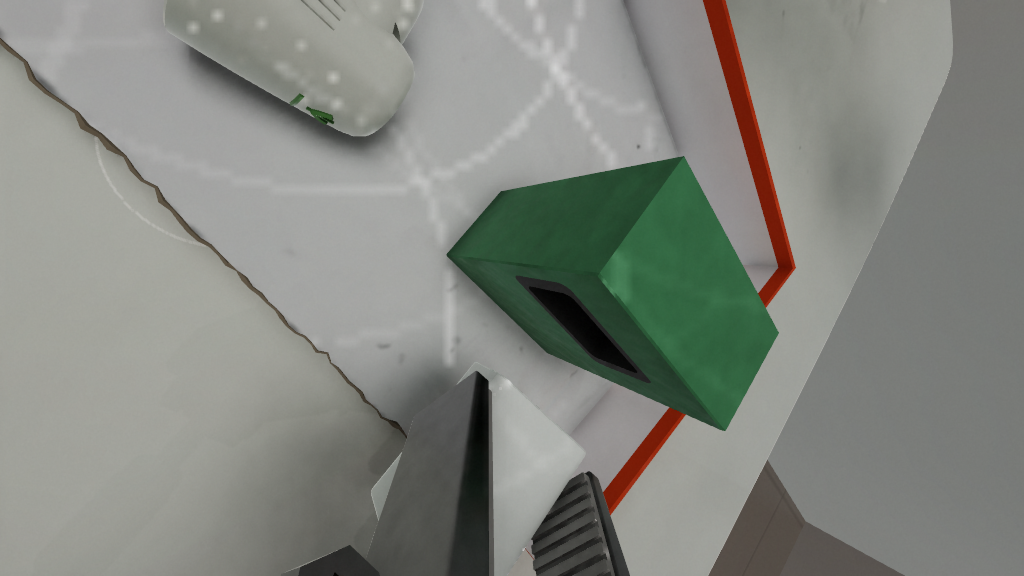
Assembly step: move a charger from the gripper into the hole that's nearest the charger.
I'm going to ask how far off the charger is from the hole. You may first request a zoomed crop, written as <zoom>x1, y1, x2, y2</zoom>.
<zoom>360, 230, 660, 530</zoom>
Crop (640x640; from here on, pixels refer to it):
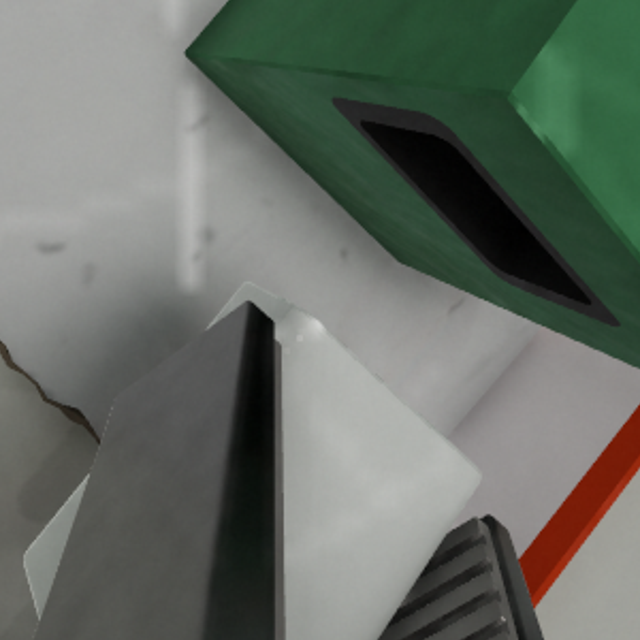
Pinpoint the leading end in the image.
(364, 374)
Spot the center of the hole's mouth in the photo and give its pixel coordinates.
(475, 213)
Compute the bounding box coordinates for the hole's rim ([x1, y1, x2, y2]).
[353, 118, 598, 309]
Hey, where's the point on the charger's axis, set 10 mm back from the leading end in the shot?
(323, 431)
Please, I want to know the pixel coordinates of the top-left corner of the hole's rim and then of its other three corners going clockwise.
(353, 118), (447, 137), (598, 309), (496, 269)
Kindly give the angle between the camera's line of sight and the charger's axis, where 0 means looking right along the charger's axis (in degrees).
85
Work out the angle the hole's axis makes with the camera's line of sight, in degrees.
74
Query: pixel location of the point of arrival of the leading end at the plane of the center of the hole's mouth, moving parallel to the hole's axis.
(475, 216)
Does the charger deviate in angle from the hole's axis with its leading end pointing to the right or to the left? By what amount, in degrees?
1 deg right
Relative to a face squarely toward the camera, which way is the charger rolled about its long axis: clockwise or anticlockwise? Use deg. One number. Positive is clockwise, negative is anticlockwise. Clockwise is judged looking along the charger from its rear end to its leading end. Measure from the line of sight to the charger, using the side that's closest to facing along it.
34
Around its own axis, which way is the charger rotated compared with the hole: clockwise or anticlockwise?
Anticlockwise
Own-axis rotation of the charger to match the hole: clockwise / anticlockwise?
Clockwise
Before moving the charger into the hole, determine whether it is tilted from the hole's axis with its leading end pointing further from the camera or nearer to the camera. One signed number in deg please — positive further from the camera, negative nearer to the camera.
3
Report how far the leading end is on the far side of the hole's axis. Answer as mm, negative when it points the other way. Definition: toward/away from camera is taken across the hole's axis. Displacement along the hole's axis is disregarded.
1.6
